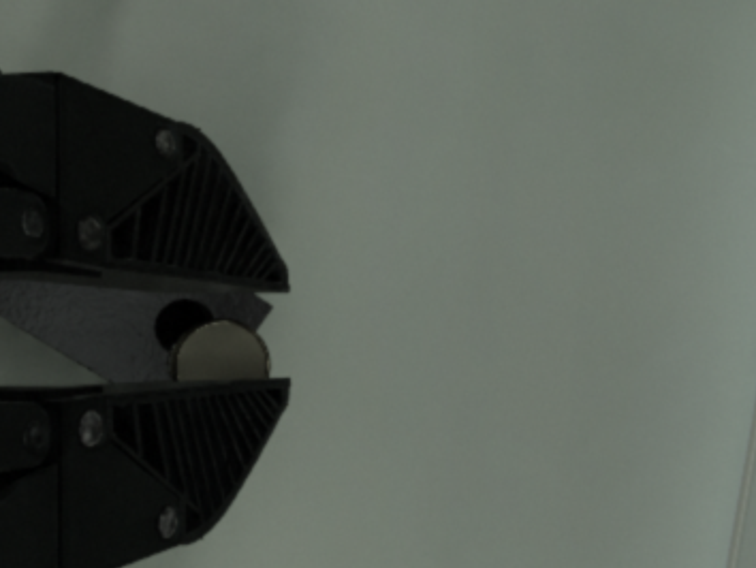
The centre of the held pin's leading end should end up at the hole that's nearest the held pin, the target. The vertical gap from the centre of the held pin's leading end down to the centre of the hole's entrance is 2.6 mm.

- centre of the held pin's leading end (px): [195, 363]
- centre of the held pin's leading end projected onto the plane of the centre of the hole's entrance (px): [195, 362]
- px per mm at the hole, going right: 4.3
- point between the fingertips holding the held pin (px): [231, 365]
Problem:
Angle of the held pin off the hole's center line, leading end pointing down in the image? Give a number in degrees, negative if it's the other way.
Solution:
3.3
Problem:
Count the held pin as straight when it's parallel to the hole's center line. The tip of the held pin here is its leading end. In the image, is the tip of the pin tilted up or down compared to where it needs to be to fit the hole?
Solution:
down
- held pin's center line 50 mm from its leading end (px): [215, 365]
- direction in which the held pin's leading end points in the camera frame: [-0.40, 0.02, 0.91]
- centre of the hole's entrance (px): [185, 328]
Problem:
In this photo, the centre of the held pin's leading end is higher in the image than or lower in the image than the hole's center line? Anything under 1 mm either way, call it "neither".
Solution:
lower
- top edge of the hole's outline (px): [185, 299]
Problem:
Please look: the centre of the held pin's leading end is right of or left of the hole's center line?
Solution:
right
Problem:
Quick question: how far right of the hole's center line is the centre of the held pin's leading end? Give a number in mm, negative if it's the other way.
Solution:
2.1
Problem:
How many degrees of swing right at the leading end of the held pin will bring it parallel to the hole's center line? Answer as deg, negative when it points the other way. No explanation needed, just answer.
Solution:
1.2
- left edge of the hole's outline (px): [154, 328]
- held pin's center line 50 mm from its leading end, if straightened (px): [209, 379]
